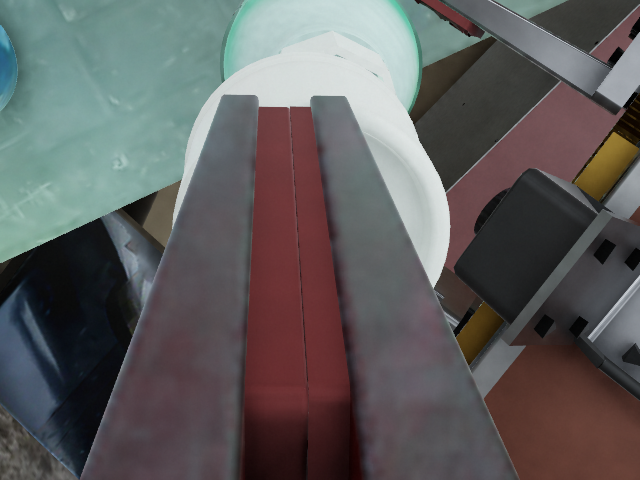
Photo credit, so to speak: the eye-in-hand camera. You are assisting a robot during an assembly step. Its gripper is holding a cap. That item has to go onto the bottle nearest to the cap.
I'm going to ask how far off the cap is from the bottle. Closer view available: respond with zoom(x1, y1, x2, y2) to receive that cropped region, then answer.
zoom(90, 0, 470, 380)
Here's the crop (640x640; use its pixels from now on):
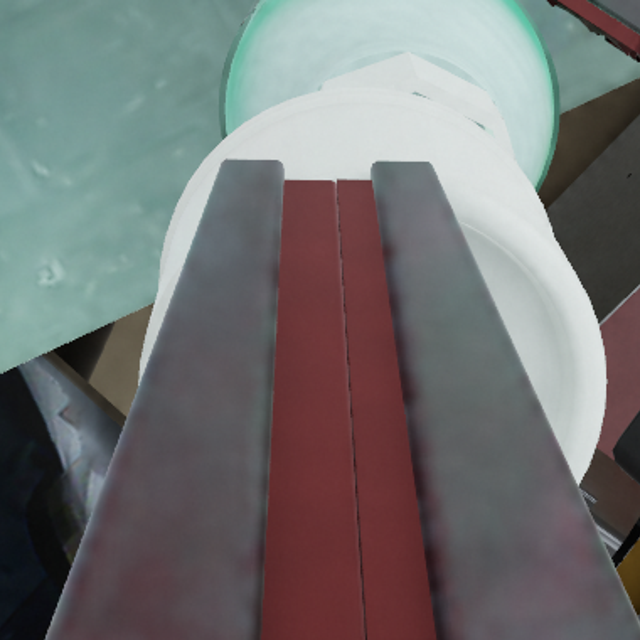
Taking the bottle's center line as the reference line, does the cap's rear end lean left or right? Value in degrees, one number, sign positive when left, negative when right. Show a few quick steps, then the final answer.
Leading end at [359, 280]
10 mm back along its center line: [364, 321]
If it were straight, that would be at [361, 323]
The difference has a component of 2.9 px right
At about 13.62 px/mm, that's 2.9 / 13.62 = 0.2 mm
Its rear end leans asin(0.2 / 10) = 1° that way, so its leading end points left
=> -1
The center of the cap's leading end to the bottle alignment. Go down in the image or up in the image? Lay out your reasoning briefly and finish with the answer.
Leading end at [359, 280], bottle at [407, 202]
Gap along the axis ≈ 31.8 mm
Pushed straight on, it lands at [353, 185]
Its miss has a component of 17.8 px up in the image
Scale that way ≈ 9.47 px/mm
Offset = 17.8 / 9.47 = 1.9 mm
=> Down
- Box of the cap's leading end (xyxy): [163, 84, 549, 456]
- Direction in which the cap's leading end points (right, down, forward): [-0.06, -0.38, 0.92]
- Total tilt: 1°
